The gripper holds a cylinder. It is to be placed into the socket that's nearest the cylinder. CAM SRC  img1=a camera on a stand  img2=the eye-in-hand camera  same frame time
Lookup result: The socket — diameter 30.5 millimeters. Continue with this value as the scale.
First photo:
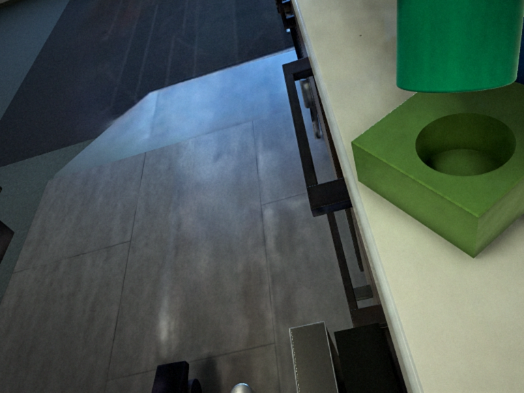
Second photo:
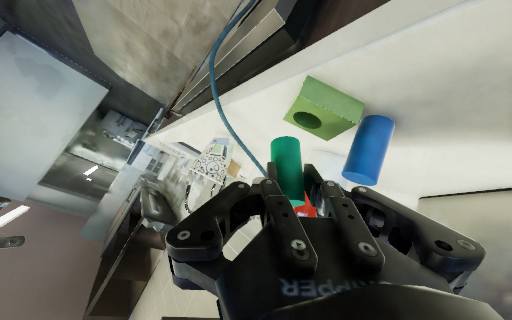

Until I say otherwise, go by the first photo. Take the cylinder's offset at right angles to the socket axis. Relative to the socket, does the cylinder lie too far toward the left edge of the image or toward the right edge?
It lies too far toward the left edge.

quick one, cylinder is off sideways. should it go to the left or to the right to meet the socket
to the right

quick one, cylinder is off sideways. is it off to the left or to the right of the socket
to the left

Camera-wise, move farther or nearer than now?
Farther

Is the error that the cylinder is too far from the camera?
No

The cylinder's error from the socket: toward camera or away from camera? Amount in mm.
Toward camera, 10.4 mm.

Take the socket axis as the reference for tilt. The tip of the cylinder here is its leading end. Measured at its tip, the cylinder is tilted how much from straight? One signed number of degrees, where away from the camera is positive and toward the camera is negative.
-27°
